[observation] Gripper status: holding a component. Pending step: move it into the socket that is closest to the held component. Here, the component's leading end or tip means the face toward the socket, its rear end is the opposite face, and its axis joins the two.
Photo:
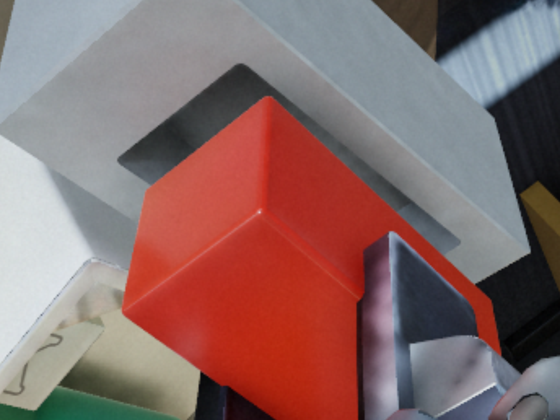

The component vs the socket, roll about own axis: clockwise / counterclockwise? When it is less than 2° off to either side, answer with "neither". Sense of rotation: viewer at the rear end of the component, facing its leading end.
neither
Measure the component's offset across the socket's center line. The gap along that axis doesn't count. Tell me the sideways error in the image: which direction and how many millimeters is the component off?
Right, 4 mm
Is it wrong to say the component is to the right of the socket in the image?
No
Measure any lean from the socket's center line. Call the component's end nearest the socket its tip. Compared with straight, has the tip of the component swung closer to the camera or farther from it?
farther
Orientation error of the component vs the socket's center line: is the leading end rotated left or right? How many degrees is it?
Right, 3°
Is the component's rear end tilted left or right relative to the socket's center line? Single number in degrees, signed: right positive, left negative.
-3
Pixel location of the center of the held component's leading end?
(325, 246)
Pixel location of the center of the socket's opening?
(298, 203)
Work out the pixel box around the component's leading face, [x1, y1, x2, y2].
[141, 89, 493, 372]
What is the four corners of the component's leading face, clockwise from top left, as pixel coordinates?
(141, 189), (268, 89), (493, 298), (370, 372)
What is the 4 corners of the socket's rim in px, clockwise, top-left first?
(113, 160), (241, 60), (464, 243), (342, 315)
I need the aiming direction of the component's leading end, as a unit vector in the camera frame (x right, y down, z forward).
[-0.01, -0.62, 0.78]
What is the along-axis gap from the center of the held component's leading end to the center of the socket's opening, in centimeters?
1.1 cm
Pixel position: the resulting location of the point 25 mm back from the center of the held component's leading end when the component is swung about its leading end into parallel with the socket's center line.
(336, 363)
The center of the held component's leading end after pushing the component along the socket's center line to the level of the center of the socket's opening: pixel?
(320, 200)
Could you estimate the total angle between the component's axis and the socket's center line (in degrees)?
8°
